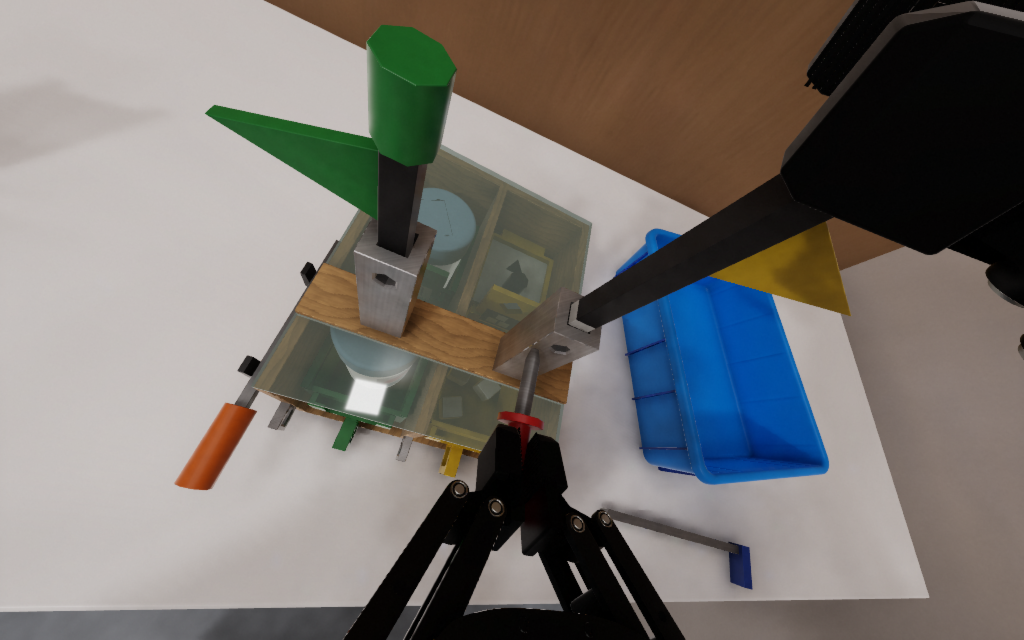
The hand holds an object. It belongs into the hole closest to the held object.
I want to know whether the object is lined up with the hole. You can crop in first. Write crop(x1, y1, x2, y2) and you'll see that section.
crop(470, 290, 590, 410)
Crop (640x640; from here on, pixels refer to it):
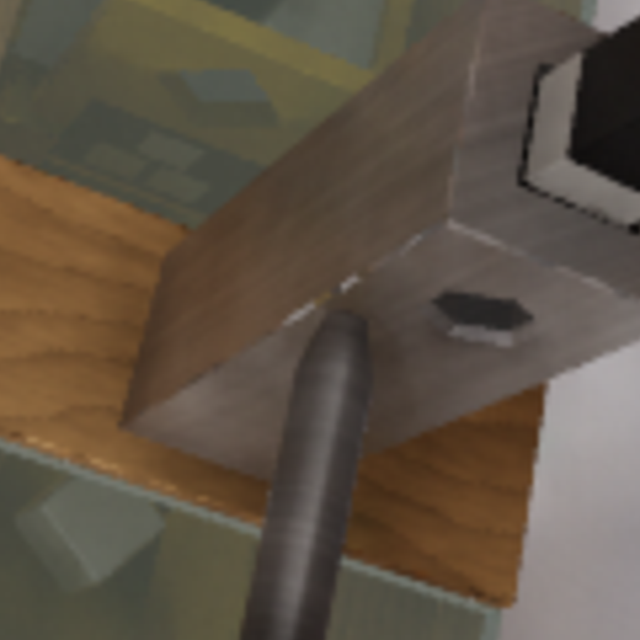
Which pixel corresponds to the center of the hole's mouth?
[481, 318]
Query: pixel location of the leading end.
[346, 316]
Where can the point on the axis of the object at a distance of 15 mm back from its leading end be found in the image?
[308, 508]
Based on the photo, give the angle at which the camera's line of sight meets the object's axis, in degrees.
71
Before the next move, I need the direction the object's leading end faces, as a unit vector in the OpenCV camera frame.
[0.21, -0.89, 0.40]
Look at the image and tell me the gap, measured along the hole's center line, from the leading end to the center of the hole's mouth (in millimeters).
1
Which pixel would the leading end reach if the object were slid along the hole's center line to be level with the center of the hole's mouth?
[350, 299]
